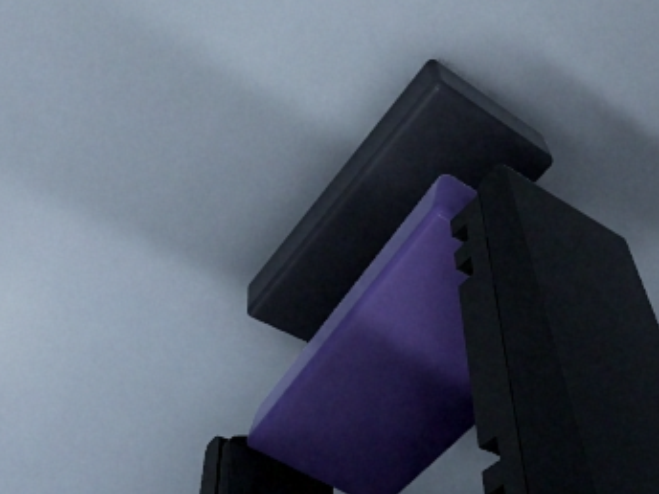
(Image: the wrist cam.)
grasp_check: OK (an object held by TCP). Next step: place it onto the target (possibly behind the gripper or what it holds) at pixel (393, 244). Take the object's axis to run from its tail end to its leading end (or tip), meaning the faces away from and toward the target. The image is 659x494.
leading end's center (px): [412, 344]
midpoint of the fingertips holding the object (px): [388, 360]
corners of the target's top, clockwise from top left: [436, 77], [560, 162], [360, 370], [242, 317]
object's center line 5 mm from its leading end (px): [406, 375]
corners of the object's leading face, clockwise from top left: [444, 166], [604, 267], [388, 472], [256, 406]
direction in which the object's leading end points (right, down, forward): [0.12, -0.68, 0.72]
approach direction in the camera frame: [-0.12, -0.70, 0.70]
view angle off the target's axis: 38 degrees
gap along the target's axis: 21 mm
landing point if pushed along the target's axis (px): [394, 233]
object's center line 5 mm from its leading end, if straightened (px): [417, 376]
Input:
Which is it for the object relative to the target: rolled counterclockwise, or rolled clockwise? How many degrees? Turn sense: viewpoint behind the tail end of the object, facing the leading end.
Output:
6 degrees counterclockwise
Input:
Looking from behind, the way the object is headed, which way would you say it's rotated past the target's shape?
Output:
Counterclockwise.
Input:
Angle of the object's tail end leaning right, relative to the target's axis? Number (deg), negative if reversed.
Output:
-14
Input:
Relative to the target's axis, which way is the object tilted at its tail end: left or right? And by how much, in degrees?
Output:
14 degrees left
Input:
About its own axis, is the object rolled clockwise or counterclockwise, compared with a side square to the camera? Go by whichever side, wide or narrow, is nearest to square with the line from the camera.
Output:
clockwise
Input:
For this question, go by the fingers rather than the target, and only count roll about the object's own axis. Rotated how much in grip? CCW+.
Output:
+6°
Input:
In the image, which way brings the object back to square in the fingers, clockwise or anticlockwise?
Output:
clockwise
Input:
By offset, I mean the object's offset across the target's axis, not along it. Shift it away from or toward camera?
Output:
Away
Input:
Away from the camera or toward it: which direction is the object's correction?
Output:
Away from the camera.
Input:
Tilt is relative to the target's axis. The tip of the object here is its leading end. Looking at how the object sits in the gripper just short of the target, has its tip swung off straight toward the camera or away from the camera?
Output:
Its tip has swung 3° away from the camera.
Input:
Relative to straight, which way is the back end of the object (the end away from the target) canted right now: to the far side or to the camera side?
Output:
Camera side
